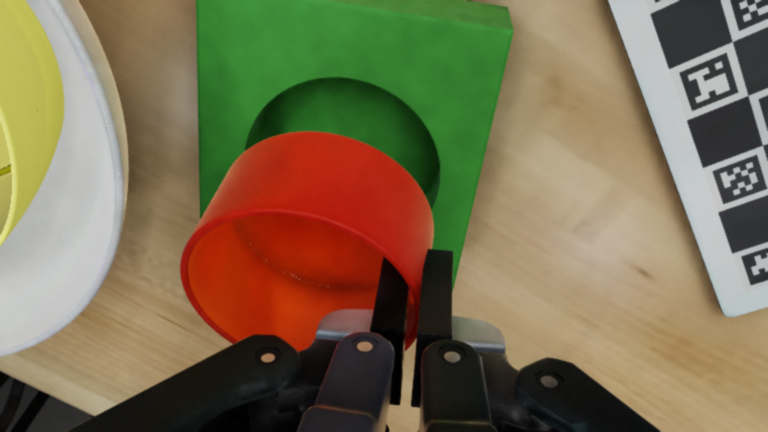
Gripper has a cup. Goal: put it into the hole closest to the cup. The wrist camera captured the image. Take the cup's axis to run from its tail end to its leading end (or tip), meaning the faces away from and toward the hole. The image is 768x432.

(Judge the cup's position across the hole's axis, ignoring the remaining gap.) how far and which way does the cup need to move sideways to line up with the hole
0.8 mm left
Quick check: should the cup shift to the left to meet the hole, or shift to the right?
It should shift to the left.
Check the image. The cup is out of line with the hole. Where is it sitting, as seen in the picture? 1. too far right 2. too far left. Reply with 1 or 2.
1
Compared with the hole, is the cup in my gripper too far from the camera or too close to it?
It's too close to the camera.
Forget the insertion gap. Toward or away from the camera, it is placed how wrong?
Too much toward the camera
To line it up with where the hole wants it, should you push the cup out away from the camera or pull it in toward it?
Push out
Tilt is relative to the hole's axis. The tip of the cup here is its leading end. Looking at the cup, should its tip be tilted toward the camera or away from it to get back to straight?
away
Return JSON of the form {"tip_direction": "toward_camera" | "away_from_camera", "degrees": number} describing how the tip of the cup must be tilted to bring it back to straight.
{"tip_direction": "away_from_camera", "degrees": 13}
